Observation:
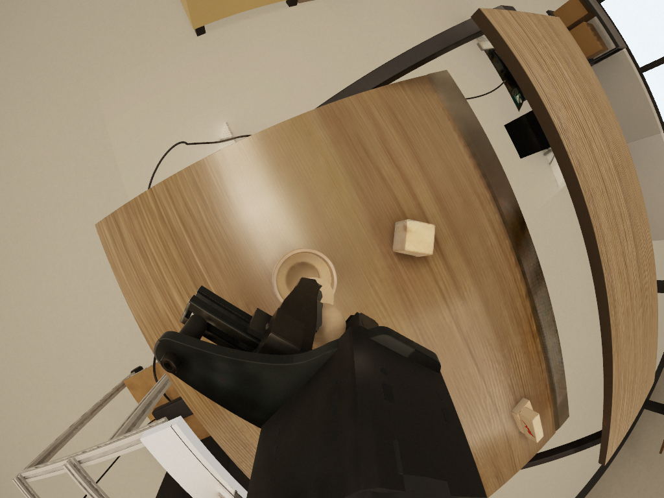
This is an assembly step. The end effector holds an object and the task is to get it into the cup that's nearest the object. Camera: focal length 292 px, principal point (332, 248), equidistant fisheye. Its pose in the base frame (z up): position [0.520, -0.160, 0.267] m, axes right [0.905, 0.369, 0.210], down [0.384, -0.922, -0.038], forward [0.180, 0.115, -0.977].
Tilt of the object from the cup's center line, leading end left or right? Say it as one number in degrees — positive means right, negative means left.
3.4
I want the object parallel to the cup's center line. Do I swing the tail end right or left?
Right
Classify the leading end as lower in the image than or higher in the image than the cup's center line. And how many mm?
8 mm lower
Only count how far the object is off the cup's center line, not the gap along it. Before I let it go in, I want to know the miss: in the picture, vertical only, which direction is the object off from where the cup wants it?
Down
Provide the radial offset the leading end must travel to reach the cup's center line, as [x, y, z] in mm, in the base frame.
[-3.1, 6.9, 0.0]
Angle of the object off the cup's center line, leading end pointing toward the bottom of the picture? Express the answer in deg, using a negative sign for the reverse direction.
-7.3
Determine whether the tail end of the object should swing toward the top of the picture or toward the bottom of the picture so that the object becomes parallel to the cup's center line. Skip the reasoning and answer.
Up
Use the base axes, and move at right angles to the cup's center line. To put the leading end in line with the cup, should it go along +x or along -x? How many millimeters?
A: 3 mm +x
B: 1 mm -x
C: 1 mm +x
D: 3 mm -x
D
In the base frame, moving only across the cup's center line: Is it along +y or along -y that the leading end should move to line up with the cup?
+y
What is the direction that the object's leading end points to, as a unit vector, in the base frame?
[0.01, 0.14, -0.99]
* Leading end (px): (313, 297)
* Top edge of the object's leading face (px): (313, 277)
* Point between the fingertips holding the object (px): (324, 313)
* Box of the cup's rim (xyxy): [276, 251, 333, 309]
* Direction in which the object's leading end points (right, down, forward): [-0.15, -0.09, 0.98]
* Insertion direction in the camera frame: [-0.21, 0.04, 0.98]
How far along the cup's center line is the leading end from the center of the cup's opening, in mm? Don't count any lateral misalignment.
Can't tell exactly when looking along the axis: probably 19 to 41 mm. A side view would settle it.
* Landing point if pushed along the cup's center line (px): (305, 291)
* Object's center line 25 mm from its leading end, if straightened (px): (320, 303)
